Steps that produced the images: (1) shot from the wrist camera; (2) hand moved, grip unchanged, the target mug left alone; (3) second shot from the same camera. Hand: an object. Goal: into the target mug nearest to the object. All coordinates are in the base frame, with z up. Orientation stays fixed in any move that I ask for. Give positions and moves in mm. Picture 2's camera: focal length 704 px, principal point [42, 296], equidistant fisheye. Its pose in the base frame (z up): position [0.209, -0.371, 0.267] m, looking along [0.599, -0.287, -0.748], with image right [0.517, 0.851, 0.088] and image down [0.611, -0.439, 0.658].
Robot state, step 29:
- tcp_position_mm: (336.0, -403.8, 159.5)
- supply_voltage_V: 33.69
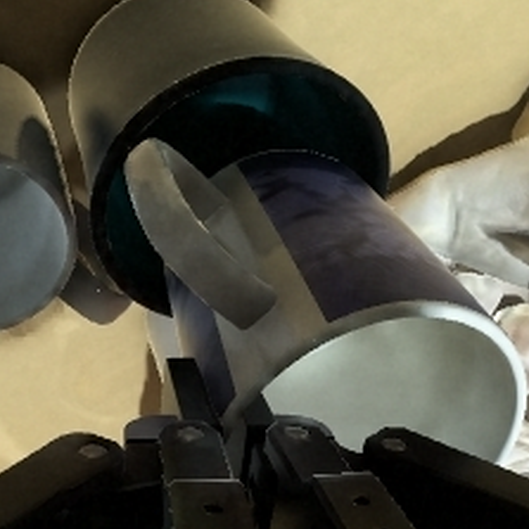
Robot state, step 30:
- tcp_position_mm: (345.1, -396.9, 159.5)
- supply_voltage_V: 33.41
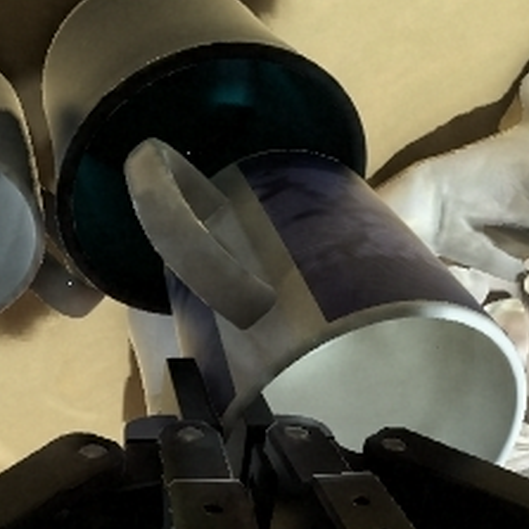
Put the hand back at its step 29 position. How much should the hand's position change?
(-9.1, -6.9, 0.0)
